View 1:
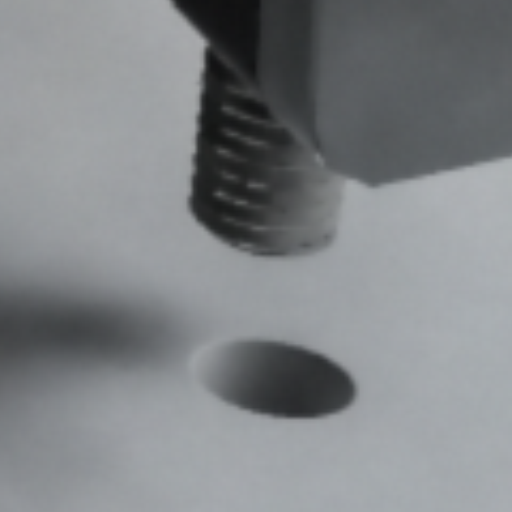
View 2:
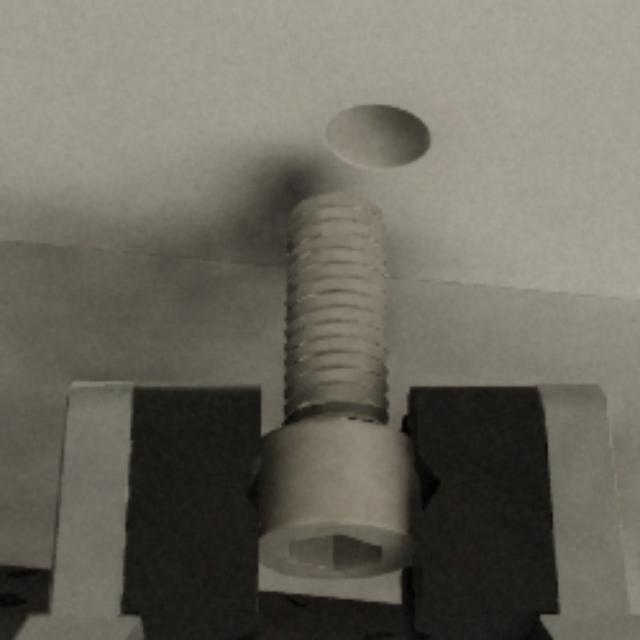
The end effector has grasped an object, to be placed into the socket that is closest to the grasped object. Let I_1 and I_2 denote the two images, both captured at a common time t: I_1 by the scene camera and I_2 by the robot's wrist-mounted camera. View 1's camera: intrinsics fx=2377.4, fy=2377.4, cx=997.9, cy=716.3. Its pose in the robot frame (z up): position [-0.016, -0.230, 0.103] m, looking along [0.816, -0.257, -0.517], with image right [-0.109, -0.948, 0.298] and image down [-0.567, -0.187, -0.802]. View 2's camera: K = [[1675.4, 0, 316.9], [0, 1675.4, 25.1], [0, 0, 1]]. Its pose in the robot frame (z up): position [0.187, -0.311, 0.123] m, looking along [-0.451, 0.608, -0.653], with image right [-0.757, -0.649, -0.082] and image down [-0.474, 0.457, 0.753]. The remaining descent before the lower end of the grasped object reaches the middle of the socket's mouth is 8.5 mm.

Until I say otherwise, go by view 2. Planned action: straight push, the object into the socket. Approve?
No. Swing the object's tail end 4.3° left and 4.8° closer to the camera, pivoting on its leading end. Shift the object 3 mm right. Then guide it straight in.
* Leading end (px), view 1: (263, 221)
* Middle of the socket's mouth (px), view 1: (274, 376)
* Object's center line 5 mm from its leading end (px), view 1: (273, 143)
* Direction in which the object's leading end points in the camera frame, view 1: [-0.29, 0.74, 0.61]
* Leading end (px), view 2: (336, 218)
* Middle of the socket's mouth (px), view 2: (377, 138)
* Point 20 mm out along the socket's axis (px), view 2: (362, 340)
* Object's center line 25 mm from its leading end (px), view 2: (335, 510)
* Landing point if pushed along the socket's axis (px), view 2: (343, 137)
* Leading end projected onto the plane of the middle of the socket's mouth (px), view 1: (243, 352)

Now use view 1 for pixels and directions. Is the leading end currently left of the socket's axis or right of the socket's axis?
Left
